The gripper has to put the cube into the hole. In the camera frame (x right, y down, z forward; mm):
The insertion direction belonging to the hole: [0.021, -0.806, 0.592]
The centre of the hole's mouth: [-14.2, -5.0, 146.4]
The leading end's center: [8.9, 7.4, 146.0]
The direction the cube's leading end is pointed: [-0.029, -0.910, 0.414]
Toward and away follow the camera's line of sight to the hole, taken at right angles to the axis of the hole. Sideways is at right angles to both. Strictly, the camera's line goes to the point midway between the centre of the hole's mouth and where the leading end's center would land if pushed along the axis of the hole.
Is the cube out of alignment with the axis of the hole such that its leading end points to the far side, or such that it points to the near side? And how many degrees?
12 degrees to the near side
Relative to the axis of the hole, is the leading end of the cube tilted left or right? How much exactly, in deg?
3 degrees left
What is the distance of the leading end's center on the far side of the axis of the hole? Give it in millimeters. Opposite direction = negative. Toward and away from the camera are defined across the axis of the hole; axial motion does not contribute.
6
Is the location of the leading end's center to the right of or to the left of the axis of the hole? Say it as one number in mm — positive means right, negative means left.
24
